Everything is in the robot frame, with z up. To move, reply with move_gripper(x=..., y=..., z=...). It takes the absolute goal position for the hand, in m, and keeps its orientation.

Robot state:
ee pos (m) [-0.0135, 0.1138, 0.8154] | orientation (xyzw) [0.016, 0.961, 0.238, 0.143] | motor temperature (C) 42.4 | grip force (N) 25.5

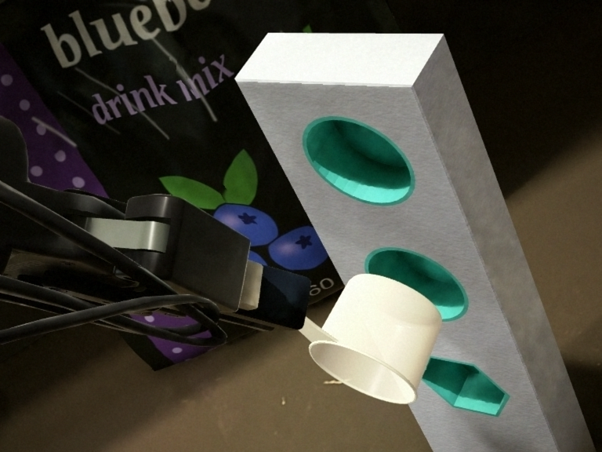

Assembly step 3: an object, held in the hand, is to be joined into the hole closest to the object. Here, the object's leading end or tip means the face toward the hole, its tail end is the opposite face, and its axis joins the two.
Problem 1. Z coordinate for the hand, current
0.8154 m
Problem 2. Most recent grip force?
25.5 N
